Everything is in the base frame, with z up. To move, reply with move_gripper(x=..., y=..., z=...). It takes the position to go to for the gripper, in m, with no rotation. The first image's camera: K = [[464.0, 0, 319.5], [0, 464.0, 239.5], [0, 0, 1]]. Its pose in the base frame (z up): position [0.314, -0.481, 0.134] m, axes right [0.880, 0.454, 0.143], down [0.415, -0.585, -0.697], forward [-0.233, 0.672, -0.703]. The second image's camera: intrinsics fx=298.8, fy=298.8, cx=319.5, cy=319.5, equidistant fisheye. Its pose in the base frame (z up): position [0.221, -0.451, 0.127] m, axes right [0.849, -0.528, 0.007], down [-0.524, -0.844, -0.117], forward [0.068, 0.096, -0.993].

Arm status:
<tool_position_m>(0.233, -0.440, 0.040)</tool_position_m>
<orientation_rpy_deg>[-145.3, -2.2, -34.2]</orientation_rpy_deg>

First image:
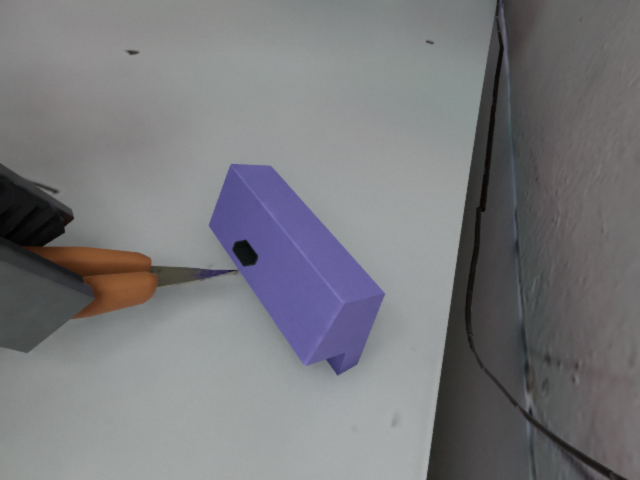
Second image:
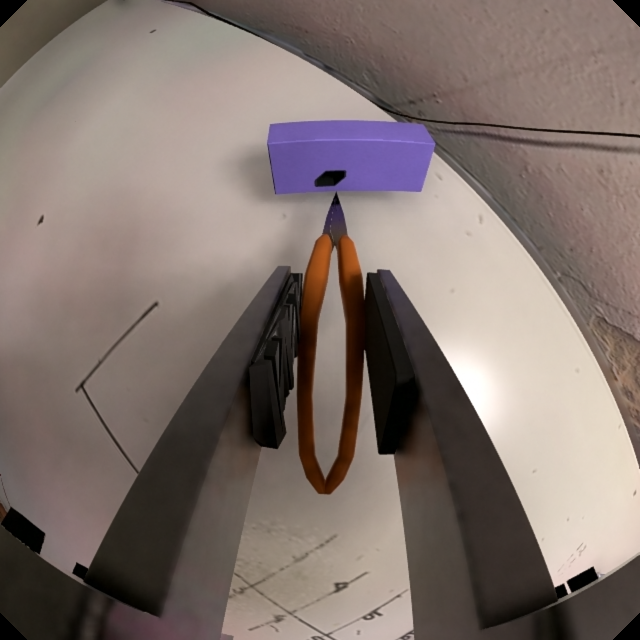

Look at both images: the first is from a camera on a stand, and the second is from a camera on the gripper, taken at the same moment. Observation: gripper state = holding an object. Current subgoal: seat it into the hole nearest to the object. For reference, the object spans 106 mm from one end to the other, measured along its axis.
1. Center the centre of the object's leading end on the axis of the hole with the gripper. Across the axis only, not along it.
move_gripper(x=0.232, y=-0.437, z=0.045)
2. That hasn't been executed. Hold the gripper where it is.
move_gripper(x=0.233, y=-0.440, z=0.040)
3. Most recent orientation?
[-145.3, -2.2, -34.2]
